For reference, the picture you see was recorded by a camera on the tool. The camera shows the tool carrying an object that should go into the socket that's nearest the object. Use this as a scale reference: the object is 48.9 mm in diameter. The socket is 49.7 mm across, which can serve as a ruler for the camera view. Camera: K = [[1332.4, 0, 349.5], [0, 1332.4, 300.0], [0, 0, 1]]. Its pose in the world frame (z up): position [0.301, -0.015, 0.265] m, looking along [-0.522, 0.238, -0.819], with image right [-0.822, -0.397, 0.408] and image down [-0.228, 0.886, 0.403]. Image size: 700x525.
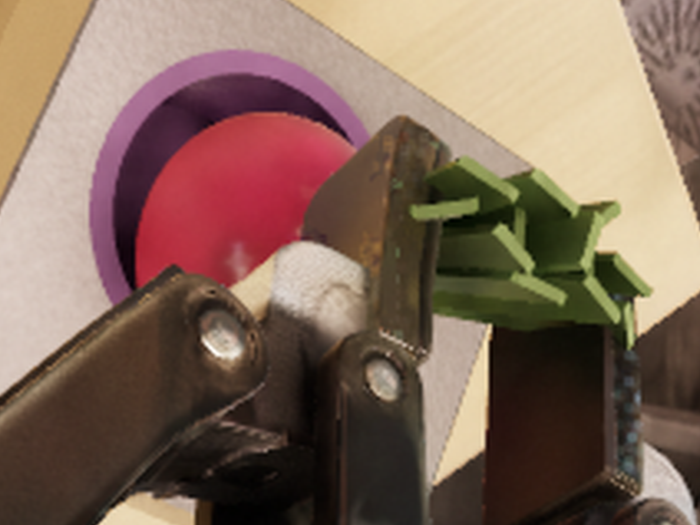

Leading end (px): (273, 262)
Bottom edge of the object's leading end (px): (293, 409)

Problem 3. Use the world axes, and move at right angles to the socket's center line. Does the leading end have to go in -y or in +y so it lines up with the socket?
-y

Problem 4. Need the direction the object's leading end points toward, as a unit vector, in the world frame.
[-0.03, 0.42, -0.91]

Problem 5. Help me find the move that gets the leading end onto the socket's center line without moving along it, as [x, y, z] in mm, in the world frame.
[2.5, -5.9, -2.9]

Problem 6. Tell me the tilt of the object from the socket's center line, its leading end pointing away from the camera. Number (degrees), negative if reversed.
2

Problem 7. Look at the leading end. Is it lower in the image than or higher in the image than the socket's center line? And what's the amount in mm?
Lower, 7 mm
